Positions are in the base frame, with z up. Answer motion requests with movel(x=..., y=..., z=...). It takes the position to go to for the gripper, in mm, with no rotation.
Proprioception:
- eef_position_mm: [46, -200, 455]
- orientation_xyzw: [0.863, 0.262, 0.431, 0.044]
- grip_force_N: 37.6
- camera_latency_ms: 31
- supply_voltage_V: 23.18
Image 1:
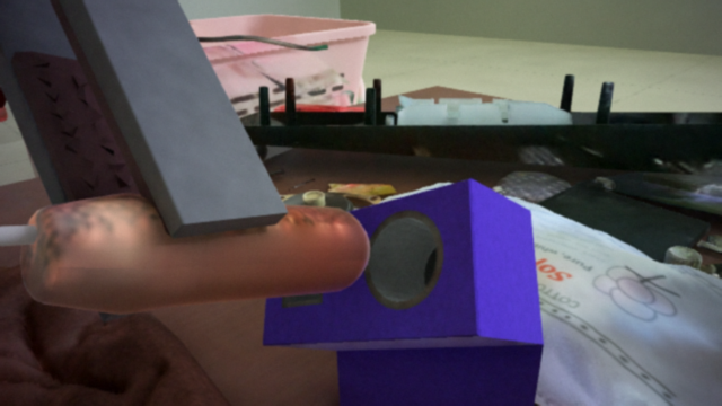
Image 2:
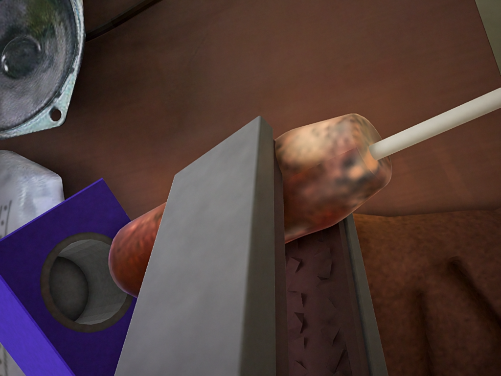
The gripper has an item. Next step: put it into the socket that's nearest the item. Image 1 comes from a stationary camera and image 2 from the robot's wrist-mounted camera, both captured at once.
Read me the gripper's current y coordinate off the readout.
-200 mm
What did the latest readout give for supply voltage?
23.18 V
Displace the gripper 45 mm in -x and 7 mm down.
movel(x=1, y=-200, z=448)
